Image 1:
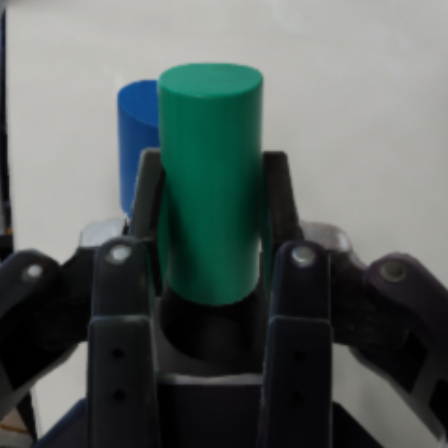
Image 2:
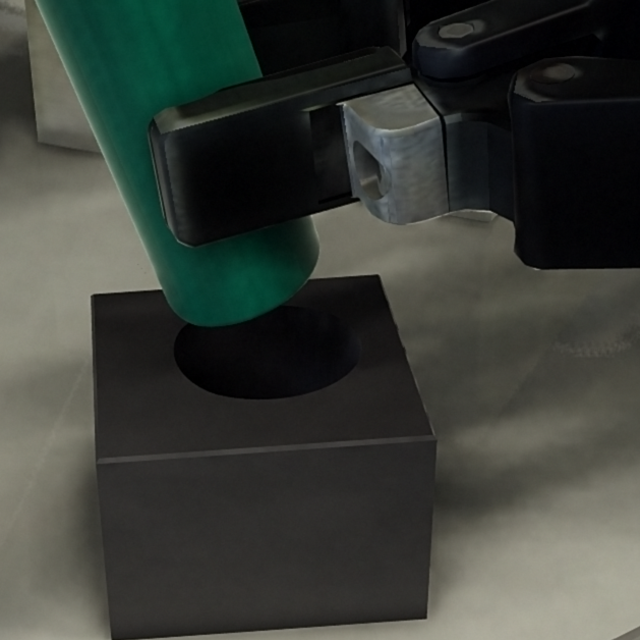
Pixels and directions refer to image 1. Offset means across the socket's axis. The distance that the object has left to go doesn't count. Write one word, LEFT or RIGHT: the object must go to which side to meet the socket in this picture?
RIGHT
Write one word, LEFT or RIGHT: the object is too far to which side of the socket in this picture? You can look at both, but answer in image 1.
LEFT
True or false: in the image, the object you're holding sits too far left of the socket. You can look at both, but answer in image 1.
True
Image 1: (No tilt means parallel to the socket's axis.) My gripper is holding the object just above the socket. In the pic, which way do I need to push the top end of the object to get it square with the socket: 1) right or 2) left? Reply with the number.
1
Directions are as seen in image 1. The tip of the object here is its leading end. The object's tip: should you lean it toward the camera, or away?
away
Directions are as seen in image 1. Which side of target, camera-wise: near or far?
Far.
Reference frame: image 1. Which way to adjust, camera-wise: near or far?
Near.
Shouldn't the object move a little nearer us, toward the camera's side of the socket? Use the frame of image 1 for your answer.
Yes
